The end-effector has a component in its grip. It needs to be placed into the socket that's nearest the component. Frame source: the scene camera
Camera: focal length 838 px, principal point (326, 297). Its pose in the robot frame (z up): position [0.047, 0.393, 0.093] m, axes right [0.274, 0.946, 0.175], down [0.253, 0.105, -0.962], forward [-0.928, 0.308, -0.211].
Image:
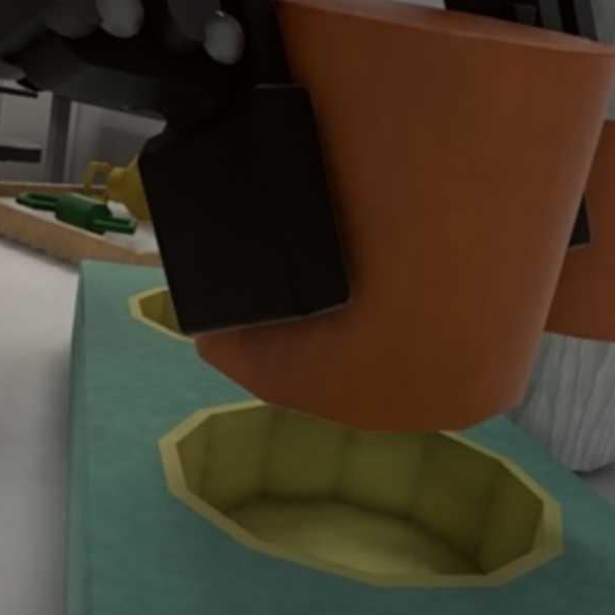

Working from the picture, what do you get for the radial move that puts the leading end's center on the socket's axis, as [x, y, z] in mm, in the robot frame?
[5.0, 1.9, 0.0]

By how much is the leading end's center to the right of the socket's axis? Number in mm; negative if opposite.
-3.7

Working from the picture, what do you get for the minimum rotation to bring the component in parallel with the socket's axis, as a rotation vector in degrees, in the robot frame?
[-3, -10, 0]

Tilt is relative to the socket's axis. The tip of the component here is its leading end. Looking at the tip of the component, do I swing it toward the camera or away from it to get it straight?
Toward

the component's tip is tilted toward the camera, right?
no

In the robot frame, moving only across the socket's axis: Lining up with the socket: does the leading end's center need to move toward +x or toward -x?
+x

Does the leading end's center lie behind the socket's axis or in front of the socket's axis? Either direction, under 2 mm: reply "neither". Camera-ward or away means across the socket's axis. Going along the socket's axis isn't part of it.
behind

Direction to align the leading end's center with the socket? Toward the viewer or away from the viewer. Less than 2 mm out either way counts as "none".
toward
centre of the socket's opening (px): (361, 473)
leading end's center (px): (358, 341)
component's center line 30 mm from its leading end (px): (404, 104)
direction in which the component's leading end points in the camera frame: [-0.16, 0.91, 0.38]
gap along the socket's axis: 15.7 mm
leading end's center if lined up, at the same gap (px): (385, 355)
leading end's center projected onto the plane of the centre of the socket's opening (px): (336, 455)
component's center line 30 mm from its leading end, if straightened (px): (404, 101)
